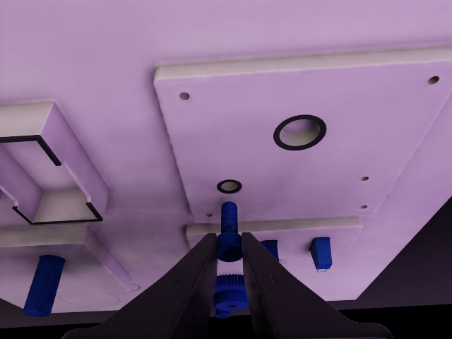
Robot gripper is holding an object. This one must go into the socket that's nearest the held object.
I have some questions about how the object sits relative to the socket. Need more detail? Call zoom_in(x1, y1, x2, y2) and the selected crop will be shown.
zoom_in(180, 180, 300, 300)
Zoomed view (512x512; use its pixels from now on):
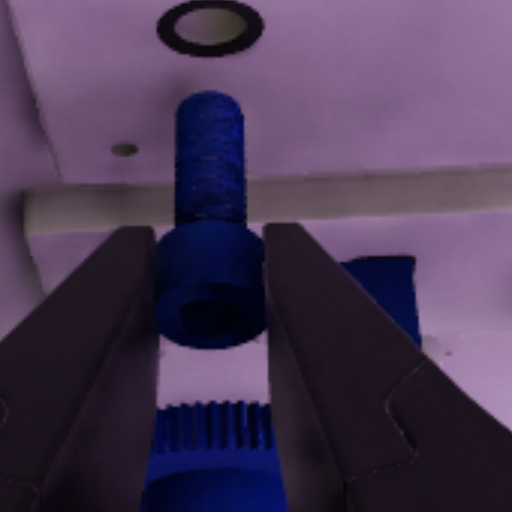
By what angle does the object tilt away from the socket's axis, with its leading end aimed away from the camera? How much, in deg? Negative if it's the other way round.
+12
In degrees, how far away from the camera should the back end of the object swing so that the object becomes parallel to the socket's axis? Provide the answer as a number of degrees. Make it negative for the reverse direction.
+12
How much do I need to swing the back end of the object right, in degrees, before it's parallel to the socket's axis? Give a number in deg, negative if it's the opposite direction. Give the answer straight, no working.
+1
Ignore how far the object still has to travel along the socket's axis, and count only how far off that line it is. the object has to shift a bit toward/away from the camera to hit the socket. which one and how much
toward, 3 mm
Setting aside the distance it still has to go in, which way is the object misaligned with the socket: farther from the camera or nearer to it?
Farther
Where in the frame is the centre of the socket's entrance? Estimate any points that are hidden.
(210, 28)
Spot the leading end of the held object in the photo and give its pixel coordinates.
(209, 114)
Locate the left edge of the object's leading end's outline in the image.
(175, 114)
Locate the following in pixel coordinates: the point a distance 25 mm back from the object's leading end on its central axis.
(210, 290)
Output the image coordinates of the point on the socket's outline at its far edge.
(211, 48)
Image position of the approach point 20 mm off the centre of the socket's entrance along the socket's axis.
(216, 176)
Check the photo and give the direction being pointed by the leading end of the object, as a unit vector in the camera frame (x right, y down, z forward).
[0.00, -0.66, 0.75]
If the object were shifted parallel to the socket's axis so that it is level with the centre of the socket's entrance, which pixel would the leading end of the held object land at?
(207, 44)
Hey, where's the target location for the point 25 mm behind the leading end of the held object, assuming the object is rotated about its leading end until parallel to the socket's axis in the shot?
(217, 314)
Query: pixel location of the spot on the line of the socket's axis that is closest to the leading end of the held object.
(213, 99)
